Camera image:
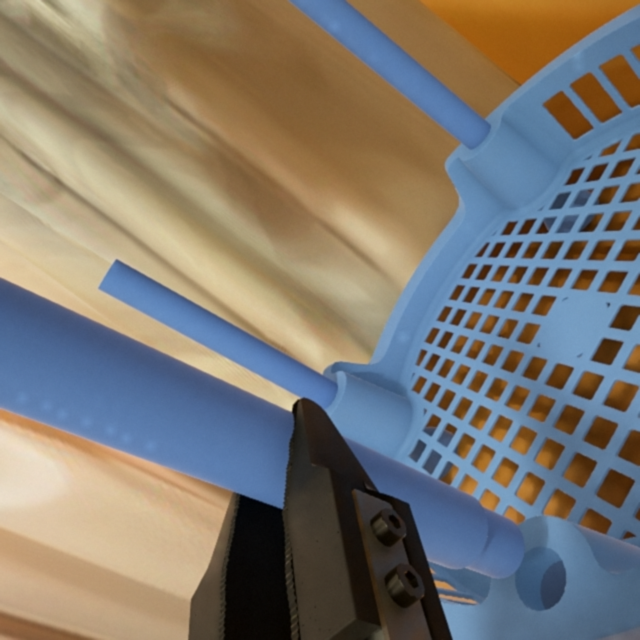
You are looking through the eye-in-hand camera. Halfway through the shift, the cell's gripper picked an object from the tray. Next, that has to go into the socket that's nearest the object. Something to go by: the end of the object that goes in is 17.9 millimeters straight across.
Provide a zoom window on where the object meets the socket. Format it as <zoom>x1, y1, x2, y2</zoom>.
<zoom>330, 330, 640, 640</zoom>
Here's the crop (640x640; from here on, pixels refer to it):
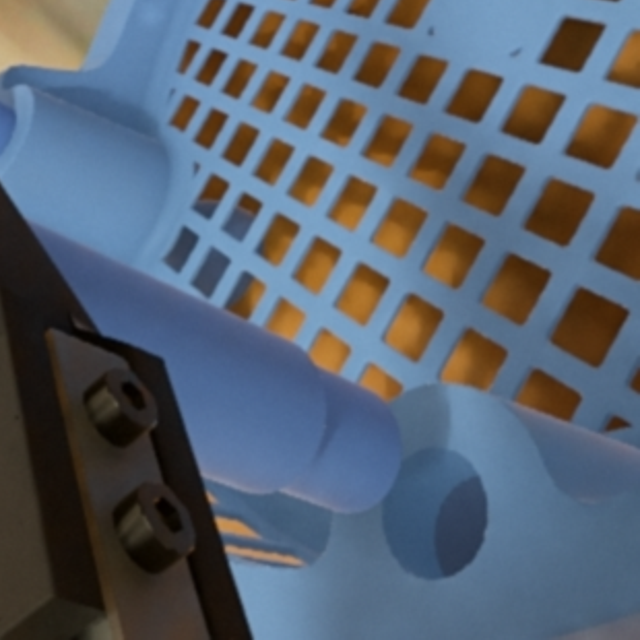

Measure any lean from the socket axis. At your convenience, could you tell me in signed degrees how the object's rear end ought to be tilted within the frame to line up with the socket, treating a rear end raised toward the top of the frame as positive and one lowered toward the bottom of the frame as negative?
+2.9°

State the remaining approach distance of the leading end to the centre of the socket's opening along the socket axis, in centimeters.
1.64 cm

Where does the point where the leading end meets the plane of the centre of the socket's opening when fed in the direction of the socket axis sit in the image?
(427, 486)

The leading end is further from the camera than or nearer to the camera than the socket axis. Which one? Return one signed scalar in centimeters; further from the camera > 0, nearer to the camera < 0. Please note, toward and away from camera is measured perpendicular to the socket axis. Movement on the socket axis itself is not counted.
0.23

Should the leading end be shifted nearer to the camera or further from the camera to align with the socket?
nearer

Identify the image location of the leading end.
(352, 448)

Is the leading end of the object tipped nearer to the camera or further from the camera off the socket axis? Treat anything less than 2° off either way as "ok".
further

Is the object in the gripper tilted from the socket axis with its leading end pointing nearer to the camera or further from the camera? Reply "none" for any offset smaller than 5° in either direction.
further

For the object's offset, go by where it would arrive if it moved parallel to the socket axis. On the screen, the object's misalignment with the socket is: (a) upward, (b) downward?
(a) upward

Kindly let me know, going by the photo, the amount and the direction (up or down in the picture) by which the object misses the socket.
Up, 3.0 mm

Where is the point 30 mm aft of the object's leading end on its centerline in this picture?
(215, 393)

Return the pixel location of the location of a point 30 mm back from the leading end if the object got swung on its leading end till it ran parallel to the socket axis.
(201, 373)

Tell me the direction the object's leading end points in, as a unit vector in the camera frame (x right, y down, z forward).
[0.77, 0.45, 0.45]

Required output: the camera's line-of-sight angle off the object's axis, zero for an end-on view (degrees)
37.3°
